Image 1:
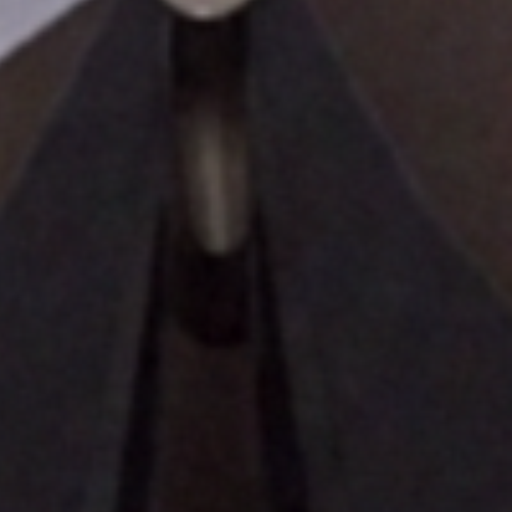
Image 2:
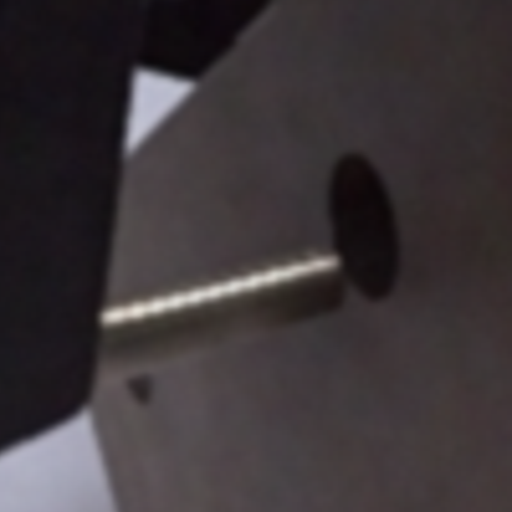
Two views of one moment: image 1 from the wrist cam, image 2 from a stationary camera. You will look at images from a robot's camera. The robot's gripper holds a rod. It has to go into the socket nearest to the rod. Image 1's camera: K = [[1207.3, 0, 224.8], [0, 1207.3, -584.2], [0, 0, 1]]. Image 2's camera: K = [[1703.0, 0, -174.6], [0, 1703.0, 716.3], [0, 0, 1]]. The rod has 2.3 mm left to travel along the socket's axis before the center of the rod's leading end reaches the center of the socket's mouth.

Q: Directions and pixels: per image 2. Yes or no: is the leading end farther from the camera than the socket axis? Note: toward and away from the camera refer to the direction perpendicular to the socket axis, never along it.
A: yes

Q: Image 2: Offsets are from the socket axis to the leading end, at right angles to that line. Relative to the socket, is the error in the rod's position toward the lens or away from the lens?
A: Away from the lens

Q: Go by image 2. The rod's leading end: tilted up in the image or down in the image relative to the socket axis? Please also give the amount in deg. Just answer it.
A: 0 deg

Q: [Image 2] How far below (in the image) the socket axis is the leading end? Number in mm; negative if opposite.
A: 3

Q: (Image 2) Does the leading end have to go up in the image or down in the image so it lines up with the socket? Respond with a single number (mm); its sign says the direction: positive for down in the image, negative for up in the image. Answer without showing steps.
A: -3
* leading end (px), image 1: [219, 223]
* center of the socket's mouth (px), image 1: [222, 275]
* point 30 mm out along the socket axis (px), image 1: [205, 103]
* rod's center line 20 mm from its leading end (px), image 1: [214, 109]
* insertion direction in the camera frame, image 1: [0.04, 0.84, 0.54]
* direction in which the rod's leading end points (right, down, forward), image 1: [0.02, 0.84, 0.54]
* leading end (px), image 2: [333, 276]
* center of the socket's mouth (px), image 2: [362, 227]
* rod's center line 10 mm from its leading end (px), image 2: [209, 312]
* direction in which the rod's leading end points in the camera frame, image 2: [0.96, -0.28, 0.04]
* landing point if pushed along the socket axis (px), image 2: [361, 267]
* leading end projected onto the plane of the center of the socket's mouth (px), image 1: [221, 235]

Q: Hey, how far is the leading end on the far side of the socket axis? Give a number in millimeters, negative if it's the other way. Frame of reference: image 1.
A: 3

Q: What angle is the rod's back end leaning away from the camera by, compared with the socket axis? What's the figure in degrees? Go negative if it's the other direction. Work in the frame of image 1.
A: 0
